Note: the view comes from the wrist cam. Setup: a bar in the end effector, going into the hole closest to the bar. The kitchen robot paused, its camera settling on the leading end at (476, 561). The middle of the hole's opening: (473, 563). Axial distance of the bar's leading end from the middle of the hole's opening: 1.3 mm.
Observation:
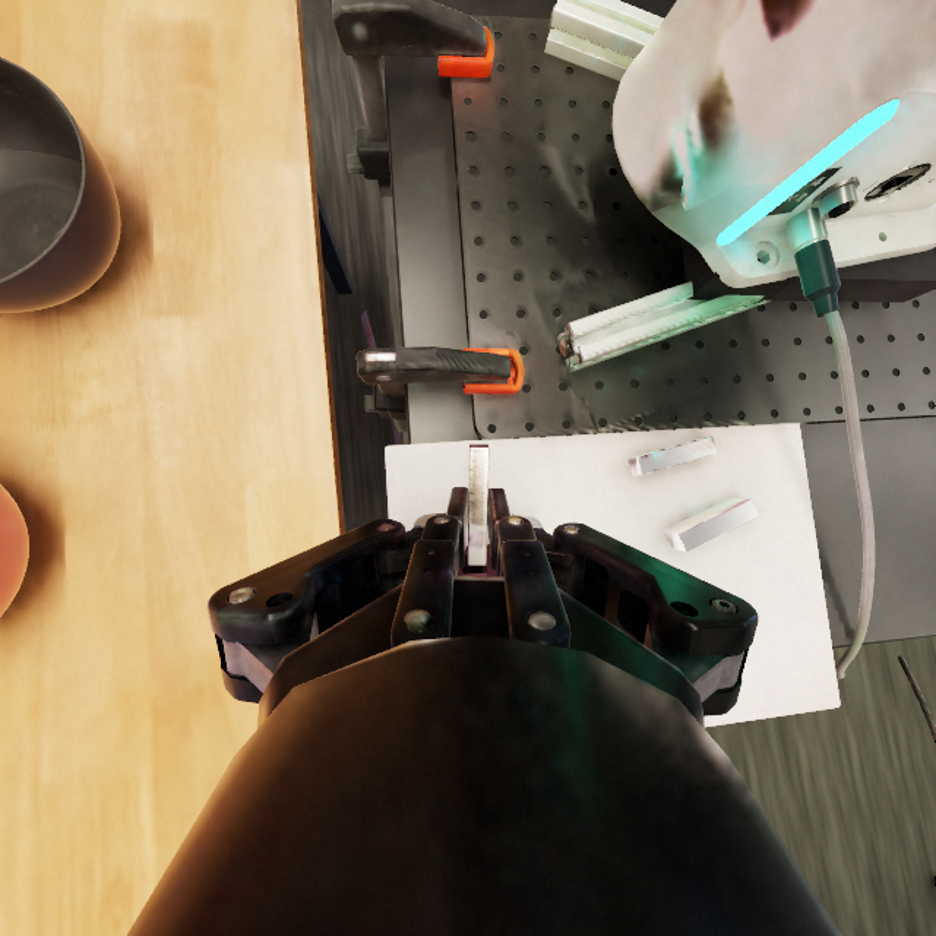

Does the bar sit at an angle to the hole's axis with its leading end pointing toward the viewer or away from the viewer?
Toward
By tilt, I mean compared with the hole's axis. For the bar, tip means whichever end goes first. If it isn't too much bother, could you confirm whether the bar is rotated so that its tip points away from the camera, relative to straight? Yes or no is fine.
No
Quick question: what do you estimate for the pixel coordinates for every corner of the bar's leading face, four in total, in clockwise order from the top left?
(467, 556), (485, 556), (486, 566), (467, 566)
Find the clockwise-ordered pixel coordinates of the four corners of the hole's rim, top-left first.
(459, 555), (483, 553), (488, 572), (463, 574)
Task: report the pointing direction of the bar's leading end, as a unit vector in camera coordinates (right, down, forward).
[-0.01, 0.98, 0.20]
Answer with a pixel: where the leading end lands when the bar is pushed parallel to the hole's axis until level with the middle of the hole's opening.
(476, 563)
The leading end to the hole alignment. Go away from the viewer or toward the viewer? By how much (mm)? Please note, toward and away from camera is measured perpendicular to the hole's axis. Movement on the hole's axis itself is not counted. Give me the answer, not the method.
Toward, 0.3 mm
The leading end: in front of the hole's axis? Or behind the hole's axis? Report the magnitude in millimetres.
Behind, 0.3 mm
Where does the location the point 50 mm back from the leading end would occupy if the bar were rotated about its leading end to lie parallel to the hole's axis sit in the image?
(478, 466)
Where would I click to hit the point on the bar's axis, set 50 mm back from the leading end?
(478, 460)
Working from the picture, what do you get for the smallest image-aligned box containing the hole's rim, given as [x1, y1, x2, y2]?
[459, 553, 488, 574]
